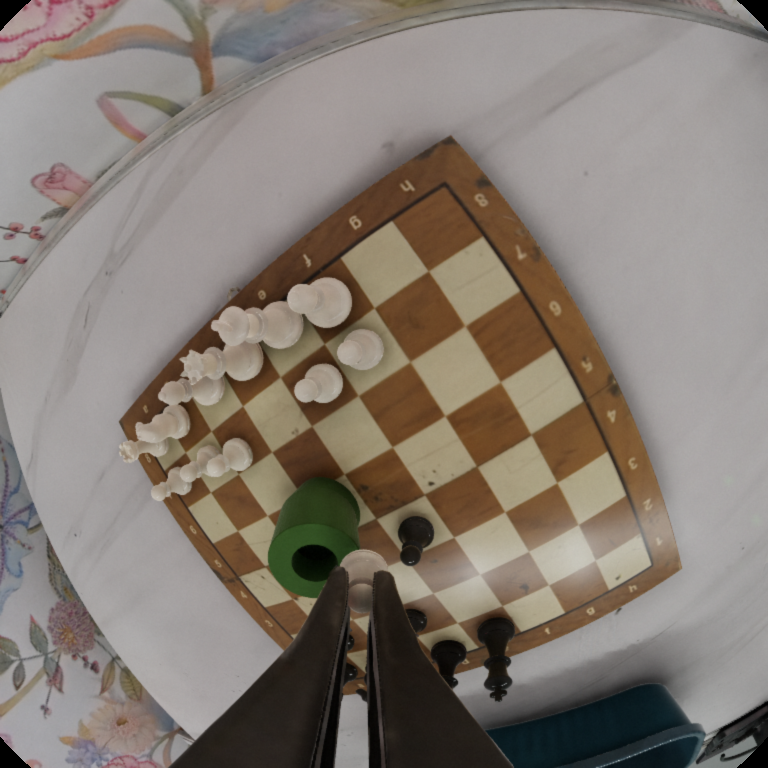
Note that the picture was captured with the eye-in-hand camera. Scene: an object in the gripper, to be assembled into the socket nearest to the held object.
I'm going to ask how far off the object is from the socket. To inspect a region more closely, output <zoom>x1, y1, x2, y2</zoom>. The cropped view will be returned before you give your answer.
<zoom>290, 490, 500, 700</zoom>
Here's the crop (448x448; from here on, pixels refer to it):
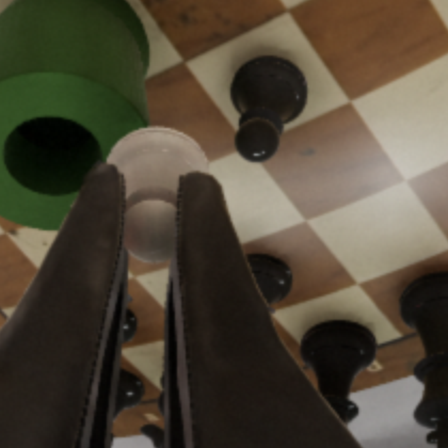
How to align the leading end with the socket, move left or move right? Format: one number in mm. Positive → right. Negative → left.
-16.4
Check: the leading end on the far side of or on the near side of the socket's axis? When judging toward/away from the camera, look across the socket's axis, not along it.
near side
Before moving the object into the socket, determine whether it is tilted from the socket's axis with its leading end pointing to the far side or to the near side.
far side
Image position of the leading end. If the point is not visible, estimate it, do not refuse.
x=157, y=173
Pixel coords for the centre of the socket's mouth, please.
x=52, y=157
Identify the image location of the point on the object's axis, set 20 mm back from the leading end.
x=153, y=232
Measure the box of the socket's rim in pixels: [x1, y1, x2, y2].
[3, 116, 102, 195]
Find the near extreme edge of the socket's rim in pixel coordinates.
x=50, y=116
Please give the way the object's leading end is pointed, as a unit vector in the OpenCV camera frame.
[-0.03, 0.11, 0.99]
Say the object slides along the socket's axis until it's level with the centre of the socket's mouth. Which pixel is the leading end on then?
x=151, y=131
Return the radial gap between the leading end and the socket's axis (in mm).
17.2 mm
